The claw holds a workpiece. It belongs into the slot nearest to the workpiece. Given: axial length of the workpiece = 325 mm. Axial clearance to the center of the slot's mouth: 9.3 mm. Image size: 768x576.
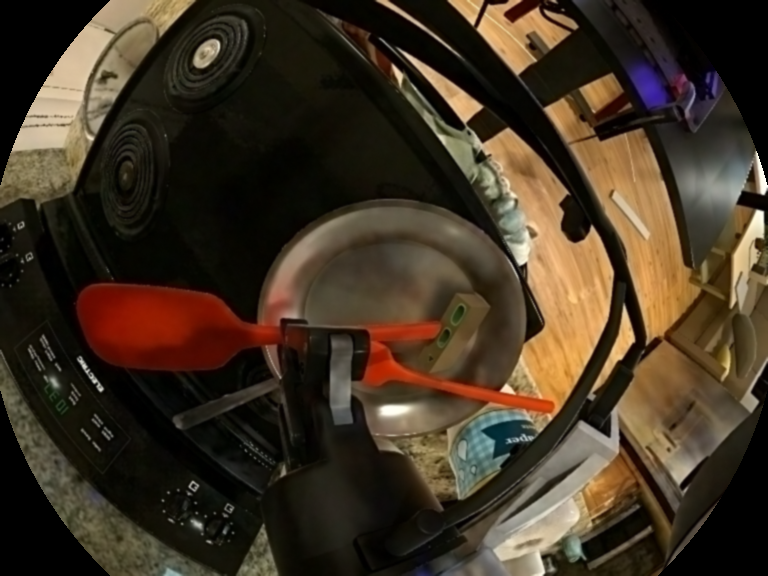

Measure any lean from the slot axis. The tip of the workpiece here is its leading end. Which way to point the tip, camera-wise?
Away from the camera.

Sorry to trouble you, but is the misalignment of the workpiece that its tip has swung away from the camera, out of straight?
No

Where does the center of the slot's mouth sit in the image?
[444, 337]

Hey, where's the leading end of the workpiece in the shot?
[438, 329]

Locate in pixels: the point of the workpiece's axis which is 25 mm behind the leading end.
[420, 330]

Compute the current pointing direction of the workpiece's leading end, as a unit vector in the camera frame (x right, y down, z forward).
[0.83, 0.05, 0.55]

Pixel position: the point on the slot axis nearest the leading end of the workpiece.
[438, 338]

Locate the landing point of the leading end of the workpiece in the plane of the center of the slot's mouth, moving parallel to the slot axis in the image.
[443, 329]

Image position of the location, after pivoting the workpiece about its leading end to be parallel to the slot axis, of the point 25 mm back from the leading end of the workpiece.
[421, 330]
